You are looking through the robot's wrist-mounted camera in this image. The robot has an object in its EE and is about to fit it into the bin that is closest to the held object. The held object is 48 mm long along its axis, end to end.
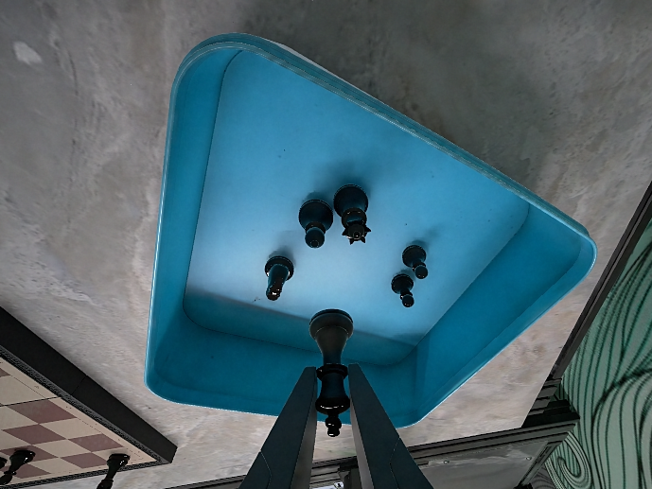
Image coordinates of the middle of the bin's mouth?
(356,333)
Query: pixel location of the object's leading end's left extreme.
(309,323)
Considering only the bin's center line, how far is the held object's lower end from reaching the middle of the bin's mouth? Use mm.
3.5 mm
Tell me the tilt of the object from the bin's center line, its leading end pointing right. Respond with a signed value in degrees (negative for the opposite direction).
1
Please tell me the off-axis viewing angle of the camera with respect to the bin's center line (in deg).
50
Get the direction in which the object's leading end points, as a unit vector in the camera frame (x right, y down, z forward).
[-0.10, -0.67, 0.74]
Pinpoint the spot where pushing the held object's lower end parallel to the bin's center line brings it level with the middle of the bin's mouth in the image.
(331,316)
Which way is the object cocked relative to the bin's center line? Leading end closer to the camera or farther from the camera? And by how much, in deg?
5 degrees closer
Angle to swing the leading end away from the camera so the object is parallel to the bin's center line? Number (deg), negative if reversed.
5
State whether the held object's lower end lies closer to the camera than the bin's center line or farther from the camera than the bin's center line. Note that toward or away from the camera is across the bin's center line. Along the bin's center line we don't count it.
Closer
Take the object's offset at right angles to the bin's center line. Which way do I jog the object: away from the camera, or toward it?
away
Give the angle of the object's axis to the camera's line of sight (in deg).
52
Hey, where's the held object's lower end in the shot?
(331,322)
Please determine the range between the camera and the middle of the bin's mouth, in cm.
14.3 cm
